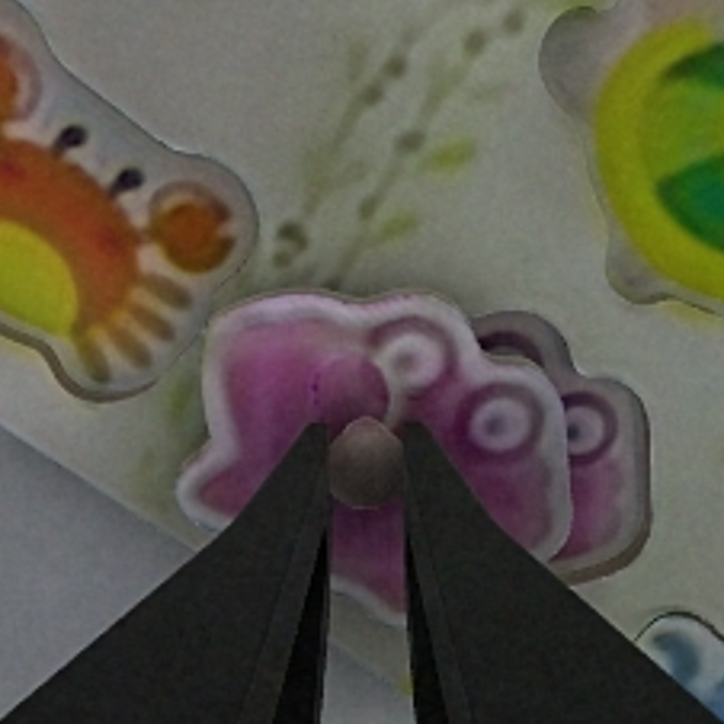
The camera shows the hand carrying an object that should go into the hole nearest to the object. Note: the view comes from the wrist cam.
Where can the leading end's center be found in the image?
[378, 447]

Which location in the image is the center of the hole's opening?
[473, 464]

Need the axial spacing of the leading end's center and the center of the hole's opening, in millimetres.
3.4

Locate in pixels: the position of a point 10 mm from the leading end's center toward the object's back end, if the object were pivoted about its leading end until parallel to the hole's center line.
[380, 482]

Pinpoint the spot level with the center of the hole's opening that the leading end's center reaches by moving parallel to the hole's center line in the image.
[378, 436]

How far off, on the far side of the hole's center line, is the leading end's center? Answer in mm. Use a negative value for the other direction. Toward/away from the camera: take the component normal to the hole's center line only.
-7.8

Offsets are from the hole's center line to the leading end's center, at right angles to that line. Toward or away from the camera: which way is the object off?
Toward the camera

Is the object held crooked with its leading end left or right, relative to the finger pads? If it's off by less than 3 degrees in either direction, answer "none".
none
